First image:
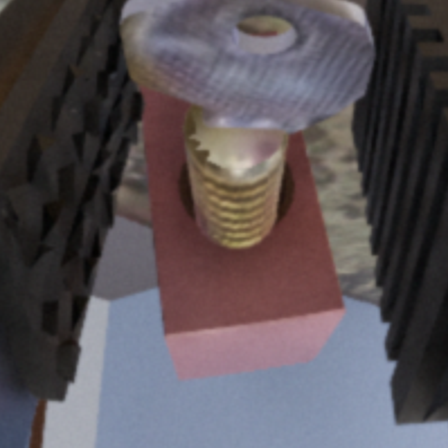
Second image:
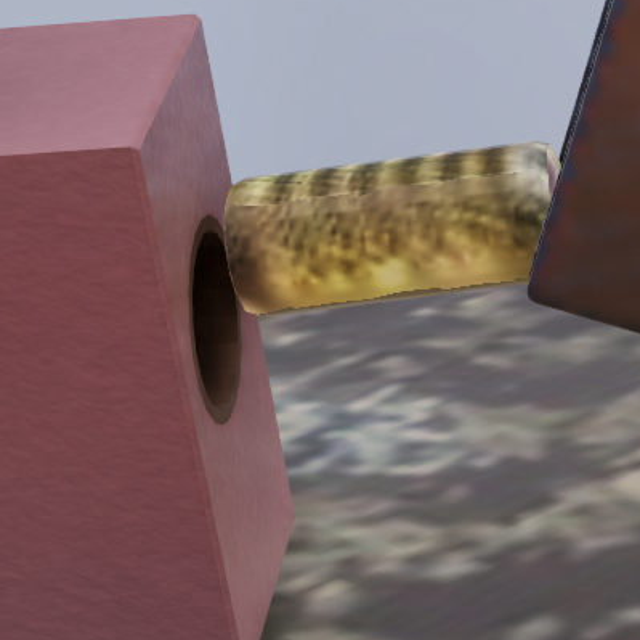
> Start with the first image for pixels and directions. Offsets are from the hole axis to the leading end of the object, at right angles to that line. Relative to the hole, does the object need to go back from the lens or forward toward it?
Back from the lens, 6 mm.
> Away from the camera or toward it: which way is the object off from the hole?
toward
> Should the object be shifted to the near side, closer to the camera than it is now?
No
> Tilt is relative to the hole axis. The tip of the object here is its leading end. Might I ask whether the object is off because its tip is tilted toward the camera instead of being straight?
No
